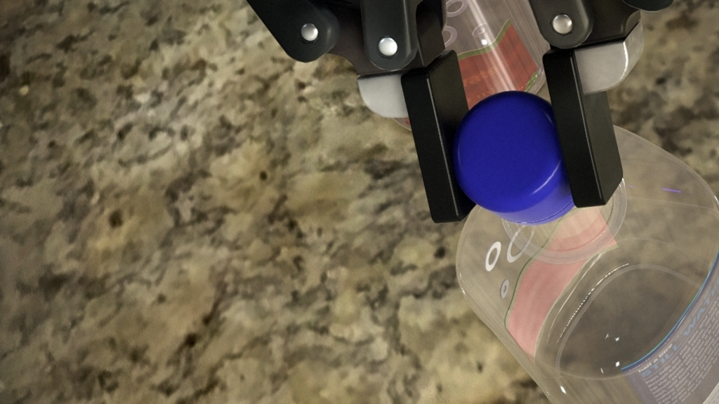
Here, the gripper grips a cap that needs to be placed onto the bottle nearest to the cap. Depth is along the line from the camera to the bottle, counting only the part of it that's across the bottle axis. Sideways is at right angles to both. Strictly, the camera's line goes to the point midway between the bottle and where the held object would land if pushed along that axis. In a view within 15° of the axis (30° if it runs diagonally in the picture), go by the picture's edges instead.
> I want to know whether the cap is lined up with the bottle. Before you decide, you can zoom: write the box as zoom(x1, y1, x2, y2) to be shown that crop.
zoom(420, 30, 670, 280)
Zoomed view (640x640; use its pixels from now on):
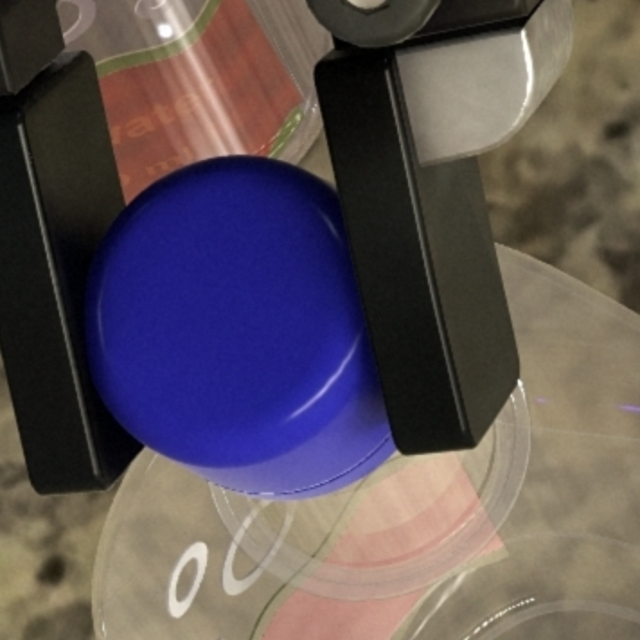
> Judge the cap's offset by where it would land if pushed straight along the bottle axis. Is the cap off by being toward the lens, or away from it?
Away from the lens, 2.6 mm.
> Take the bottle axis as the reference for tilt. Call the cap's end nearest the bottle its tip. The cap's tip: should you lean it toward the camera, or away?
toward
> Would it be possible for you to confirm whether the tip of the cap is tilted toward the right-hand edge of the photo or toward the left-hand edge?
It is tilted toward the right-hand edge.
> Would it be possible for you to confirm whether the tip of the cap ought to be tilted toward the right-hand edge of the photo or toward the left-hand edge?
It ought to be tilted toward the left-hand edge.
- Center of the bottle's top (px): [324, 369]
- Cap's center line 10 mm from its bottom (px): [255, 324]
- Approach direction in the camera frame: [0.29, 0.33, 0.90]
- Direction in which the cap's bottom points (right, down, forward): [0.42, 0.16, 0.89]
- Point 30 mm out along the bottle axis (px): [258, 253]
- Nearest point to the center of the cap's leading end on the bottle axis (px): [318, 358]
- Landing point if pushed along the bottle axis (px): [298, 354]
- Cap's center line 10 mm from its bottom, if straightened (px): [270, 305]
